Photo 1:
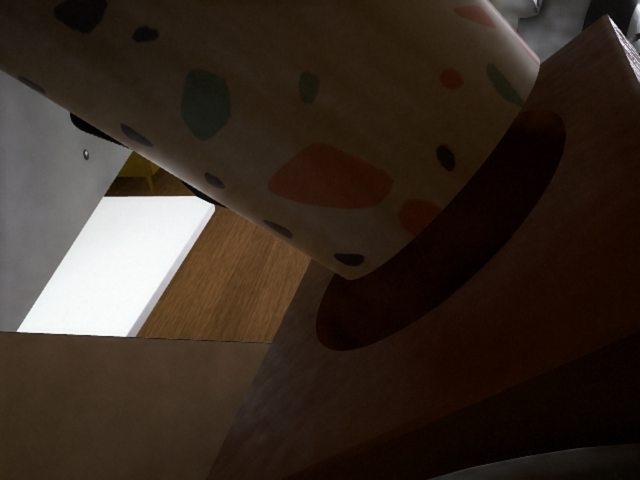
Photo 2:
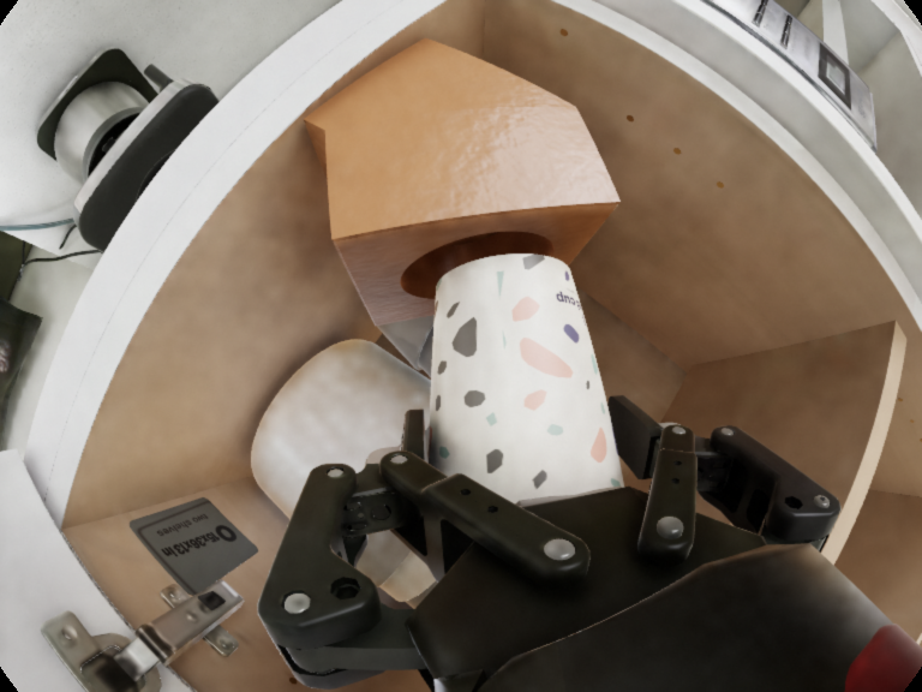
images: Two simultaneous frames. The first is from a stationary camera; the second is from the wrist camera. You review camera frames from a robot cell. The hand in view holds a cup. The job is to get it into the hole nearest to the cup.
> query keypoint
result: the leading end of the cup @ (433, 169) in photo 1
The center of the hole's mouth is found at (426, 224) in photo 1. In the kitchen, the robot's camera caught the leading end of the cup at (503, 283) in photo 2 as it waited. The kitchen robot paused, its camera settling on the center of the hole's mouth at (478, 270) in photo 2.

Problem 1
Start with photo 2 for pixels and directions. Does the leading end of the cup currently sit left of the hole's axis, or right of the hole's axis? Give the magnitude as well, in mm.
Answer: 9.6 mm right
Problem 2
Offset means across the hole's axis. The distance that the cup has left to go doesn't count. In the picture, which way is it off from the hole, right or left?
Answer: right
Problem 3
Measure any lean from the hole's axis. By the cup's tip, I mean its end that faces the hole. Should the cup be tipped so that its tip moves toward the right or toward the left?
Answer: Its tip should move toward the left.
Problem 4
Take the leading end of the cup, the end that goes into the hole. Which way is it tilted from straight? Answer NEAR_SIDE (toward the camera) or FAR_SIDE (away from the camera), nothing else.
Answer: FAR_SIDE
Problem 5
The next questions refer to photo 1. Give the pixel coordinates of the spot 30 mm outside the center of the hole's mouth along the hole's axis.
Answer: (331, 129)
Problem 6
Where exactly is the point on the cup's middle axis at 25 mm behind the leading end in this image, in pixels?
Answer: (341, 94)
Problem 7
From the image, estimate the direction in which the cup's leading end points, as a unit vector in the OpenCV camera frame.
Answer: [0.78, 0.61, 0.13]
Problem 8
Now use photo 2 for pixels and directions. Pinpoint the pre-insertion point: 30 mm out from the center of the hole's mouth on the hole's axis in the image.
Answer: (493, 334)
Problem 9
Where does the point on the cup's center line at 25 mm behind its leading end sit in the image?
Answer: (510, 338)
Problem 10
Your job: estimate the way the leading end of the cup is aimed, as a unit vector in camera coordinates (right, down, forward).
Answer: [-0.08, -0.97, 0.23]
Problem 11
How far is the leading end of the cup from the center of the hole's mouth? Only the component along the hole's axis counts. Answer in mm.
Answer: 8.9 mm
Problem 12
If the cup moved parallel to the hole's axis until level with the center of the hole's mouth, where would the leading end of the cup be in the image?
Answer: (499, 265)
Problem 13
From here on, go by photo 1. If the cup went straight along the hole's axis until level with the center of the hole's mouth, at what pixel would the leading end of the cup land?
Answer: (460, 197)
